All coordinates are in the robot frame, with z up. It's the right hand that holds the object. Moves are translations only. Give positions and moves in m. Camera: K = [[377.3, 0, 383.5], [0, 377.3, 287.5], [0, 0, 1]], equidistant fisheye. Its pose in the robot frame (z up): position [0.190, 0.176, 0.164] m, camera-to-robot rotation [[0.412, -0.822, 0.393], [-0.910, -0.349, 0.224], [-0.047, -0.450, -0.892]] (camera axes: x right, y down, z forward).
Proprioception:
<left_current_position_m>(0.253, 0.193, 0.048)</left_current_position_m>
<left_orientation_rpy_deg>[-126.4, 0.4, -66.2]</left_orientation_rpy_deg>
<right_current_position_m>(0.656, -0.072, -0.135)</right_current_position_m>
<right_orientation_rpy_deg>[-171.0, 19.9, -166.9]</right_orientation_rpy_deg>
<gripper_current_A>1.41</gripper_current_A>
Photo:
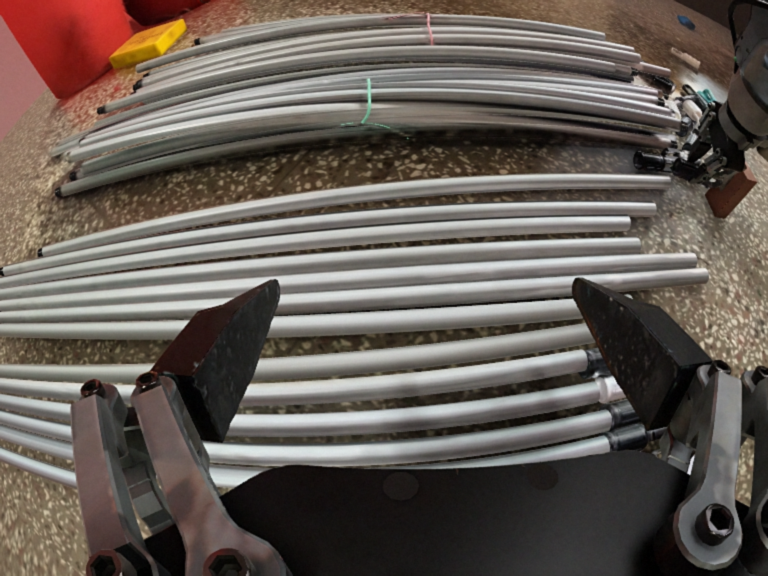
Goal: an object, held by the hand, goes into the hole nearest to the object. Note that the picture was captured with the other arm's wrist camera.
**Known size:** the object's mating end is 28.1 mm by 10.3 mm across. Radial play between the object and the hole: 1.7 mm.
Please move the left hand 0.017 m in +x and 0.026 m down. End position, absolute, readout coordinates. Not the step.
(0.270, 0.193, 0.022)

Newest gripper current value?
1.41 A
